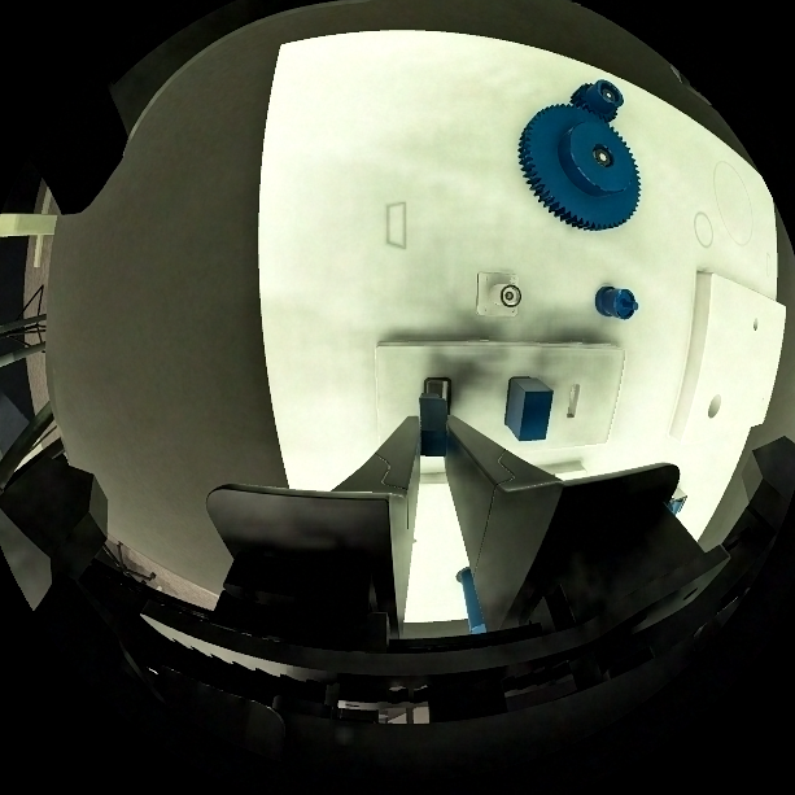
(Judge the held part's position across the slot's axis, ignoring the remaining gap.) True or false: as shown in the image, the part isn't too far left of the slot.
False

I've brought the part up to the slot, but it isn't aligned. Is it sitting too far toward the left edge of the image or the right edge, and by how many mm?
The left edge, 4.7 mm

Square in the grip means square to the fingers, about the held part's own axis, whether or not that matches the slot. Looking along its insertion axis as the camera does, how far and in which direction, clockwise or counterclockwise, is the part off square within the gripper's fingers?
It's 3° clockwise off square in the fingers.

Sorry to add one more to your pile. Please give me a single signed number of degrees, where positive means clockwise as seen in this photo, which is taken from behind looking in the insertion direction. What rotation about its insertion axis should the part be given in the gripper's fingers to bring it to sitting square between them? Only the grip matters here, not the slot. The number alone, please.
-3

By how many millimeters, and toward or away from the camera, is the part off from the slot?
2.5 mm away from the camera.

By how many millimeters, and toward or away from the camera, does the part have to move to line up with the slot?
2.5 mm toward the camera.

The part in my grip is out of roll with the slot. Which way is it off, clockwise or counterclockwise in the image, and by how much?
Clockwise, by 3°.

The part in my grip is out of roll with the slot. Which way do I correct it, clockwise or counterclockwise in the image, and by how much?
Counterclockwise, by 3°.

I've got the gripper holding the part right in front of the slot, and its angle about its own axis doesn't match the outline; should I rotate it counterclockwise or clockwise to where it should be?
Rotate it 3° counterclockwise.
